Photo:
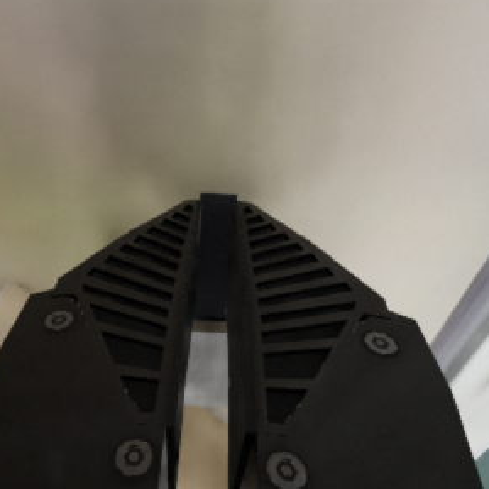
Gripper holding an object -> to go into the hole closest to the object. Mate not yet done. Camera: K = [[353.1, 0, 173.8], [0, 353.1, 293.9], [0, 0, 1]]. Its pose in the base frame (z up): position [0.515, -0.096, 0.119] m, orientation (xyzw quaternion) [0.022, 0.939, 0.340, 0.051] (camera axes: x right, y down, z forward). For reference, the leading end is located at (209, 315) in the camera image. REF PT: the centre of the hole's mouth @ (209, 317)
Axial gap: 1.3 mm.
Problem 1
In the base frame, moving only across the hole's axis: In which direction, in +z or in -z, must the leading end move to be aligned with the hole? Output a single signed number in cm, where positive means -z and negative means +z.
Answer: 0.04

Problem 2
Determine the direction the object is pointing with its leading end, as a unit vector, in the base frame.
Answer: [0.07, 0.97, 0.25]

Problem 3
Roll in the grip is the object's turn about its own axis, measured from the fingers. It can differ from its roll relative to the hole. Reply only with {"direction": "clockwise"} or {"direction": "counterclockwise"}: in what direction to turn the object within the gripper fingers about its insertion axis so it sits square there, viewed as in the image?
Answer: {"direction": "counterclockwise"}

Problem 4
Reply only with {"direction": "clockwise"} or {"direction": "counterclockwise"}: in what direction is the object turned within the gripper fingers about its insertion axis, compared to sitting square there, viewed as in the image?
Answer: {"direction": "clockwise"}

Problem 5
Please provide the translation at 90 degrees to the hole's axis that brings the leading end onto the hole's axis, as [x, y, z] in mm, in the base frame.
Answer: [0.2, 0.0, -0.4]

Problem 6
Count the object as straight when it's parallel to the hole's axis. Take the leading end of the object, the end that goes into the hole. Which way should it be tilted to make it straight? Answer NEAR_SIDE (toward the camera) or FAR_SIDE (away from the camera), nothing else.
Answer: FAR_SIDE

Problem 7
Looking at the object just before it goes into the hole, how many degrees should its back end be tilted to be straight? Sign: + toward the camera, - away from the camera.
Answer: +15°

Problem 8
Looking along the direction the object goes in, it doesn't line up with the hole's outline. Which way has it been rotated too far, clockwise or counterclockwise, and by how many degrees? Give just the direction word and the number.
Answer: clockwise 11
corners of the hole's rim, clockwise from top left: (192, 314), (226, 315), (226, 321), (191, 320)
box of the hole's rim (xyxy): [191, 314, 226, 321]
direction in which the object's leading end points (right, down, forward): [-0.02, 0.90, 0.43]
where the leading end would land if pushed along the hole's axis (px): (209, 318)
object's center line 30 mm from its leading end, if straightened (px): (214, 232)
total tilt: 15°
